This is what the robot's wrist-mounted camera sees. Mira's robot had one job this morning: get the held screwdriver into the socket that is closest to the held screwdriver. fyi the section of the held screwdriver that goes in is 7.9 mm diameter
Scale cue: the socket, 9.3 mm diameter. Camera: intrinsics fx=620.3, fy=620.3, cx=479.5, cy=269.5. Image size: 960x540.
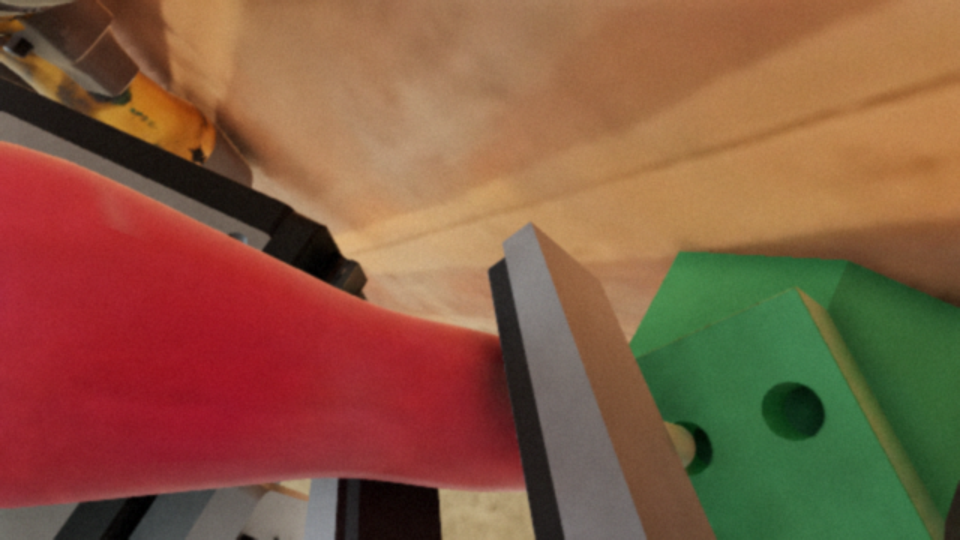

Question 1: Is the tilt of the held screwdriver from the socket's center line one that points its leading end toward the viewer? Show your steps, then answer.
Leading end at (674, 447)
50 mm back along its center line: (502, 415)
If it were straight, that would be at (522, 470)
The difference has a component of 12.8 px away from the viewer
At about 7.11 px/mm, that's 12.8 / 7.11 = 1.8 mm
Its rear end leans asin(1.8 / 50) = 2° that way, so its leading end points toward the viewer
Final answer: yes
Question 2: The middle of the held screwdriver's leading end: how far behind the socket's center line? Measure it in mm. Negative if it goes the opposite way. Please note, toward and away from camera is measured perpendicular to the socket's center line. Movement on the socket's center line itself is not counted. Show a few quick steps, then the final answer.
Leading end at (674, 447), socket at (685, 448)
Gap along the axis ≈ 0.7 mm
Pushed straight in, it lands at (675, 446)
Its miss has a component of 8.8 px away from the viewer
Scale that way ≈ 5.48 px/mm
Offset = 8.8 / 5.48 = 1.6 mm
Final answer: 1.6
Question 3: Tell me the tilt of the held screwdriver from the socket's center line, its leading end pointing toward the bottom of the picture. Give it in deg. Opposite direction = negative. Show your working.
Leading end at (674, 447)
50 mm back along its center line: (502, 415)
If it were straight, that would be at (522, 470)
The difference has a component of 57.8 px toward the top of the picture
At about 8.86 px/mm, that's 57.8 / 8.86 = 6.5 mm
Its rear end leans asin(6.5 / 50) = 7° that way, so its leading end points toward the bottom of the picture
Final answer: 7
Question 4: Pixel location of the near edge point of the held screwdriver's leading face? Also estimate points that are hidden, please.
(695, 443)
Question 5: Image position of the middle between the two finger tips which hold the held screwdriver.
(457, 335)
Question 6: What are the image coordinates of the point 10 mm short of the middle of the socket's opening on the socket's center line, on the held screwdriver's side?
(665, 451)
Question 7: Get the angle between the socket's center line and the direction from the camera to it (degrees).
19°
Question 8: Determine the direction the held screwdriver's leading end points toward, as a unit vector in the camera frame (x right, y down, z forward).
[0.64, 0.28, 0.72]
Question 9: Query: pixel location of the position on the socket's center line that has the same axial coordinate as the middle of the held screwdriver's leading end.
(684, 448)
